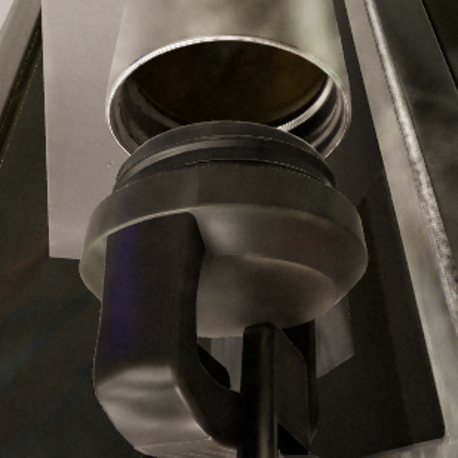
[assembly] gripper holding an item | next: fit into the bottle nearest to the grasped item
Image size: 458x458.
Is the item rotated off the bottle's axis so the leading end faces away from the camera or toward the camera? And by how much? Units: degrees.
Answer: 1° away

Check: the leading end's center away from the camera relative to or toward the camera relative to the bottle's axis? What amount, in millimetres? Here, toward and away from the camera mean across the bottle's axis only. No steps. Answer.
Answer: 11.6 mm away

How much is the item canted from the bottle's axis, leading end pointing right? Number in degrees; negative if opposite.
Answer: 0

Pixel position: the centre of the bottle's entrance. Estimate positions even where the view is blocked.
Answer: [230, 126]

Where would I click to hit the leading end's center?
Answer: [227, 182]

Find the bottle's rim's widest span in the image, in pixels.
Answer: 232

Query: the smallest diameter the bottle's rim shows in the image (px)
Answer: 144

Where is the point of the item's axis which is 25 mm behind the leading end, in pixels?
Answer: [226, 260]

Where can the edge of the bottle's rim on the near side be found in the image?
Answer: [231, 40]

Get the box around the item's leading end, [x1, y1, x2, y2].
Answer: [123, 117, 326, 229]

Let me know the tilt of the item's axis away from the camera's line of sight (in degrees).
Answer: 58

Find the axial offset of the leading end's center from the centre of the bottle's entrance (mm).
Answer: 12.5

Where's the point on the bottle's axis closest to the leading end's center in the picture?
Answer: [230, 161]

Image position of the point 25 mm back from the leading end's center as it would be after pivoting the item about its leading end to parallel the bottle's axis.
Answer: [226, 261]

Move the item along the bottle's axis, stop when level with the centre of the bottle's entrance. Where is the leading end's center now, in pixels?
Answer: [227, 148]
